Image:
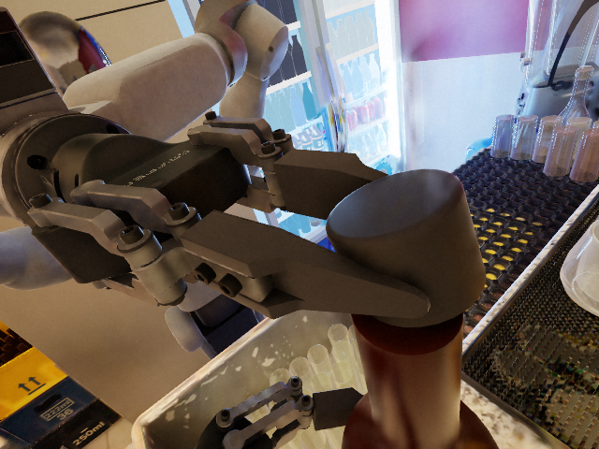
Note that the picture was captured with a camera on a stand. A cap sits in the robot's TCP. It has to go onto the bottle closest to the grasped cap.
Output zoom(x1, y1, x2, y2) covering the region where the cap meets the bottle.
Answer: zoom(280, 150, 570, 440)
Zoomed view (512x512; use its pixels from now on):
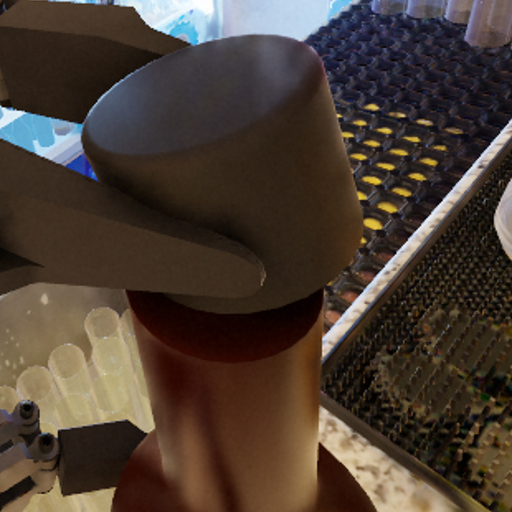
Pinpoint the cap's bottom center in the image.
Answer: (240, 228)
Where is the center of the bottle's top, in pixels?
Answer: (217, 271)
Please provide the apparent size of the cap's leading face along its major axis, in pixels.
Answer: 226 px
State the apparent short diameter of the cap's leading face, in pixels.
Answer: 146 px
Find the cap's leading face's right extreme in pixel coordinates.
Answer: (361, 206)
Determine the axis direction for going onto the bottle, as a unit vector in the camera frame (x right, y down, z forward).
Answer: [0.25, 0.80, 0.55]
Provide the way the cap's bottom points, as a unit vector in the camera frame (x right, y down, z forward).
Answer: [0.44, 0.81, 0.38]
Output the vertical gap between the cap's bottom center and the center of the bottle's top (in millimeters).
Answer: 5.5 mm
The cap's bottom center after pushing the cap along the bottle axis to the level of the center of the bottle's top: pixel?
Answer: (242, 253)
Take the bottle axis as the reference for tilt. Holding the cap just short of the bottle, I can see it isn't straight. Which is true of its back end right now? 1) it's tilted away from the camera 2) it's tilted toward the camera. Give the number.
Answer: 1
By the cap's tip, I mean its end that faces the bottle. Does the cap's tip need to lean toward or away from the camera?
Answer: It needs to lean away from the camera.
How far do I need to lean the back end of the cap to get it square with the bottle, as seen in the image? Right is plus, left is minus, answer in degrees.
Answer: 13°
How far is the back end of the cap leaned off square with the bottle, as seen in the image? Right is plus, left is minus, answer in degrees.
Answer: -13°
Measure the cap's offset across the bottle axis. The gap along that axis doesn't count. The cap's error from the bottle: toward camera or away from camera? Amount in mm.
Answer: Away from camera, 3.6 mm.
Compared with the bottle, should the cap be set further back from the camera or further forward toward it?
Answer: Further forward
